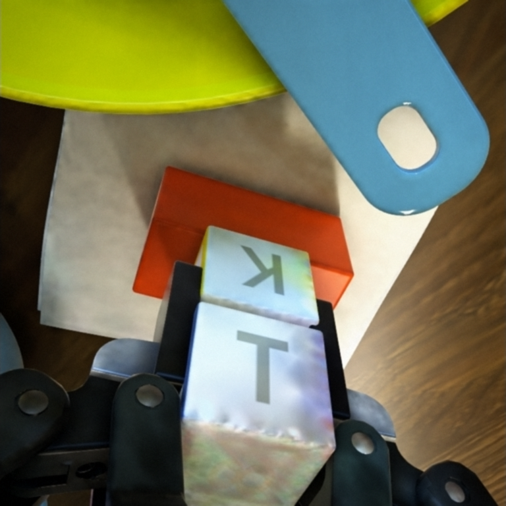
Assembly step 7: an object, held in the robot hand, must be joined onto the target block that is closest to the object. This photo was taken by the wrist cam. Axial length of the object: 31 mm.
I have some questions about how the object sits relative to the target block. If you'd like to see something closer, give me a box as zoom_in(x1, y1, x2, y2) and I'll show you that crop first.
zoom_in(40, 196, 350, 506)
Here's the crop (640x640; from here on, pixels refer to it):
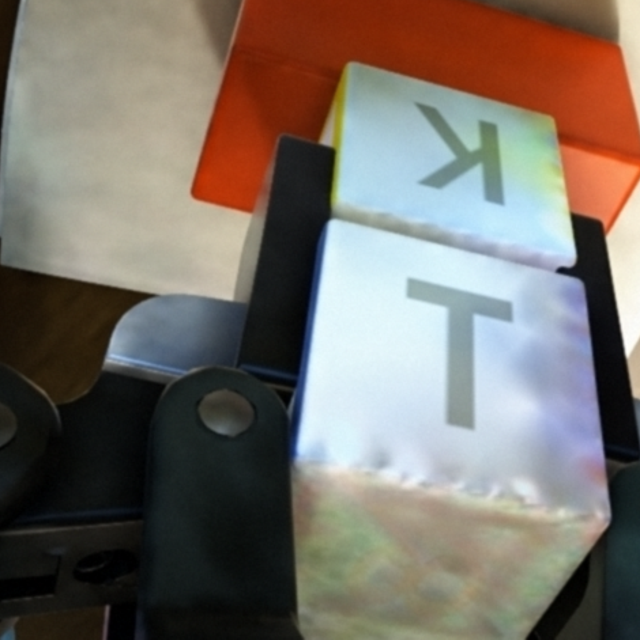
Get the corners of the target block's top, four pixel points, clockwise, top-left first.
(334, 198), (581, 260), (492, 416), (270, 367)
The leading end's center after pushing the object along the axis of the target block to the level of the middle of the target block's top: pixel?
(418, 302)
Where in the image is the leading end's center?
(418, 333)
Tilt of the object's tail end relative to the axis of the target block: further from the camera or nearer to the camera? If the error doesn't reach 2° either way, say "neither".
neither
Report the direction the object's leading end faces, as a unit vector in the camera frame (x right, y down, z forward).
[0.01, -0.60, 0.80]
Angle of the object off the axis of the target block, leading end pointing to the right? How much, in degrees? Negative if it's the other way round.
+1
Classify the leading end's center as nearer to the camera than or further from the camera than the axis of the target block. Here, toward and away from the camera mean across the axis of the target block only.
Nearer
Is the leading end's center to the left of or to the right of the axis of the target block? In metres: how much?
0.000 m
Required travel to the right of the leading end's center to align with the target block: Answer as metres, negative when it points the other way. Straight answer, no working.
0.000
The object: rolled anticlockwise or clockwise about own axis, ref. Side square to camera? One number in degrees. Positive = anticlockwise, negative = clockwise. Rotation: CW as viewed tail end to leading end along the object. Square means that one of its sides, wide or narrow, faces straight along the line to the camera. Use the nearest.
-16
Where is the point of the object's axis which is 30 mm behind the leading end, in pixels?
(409, 571)
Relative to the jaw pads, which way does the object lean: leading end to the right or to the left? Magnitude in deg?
0°
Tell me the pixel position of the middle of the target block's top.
(420, 316)
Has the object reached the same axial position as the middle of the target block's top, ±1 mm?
No
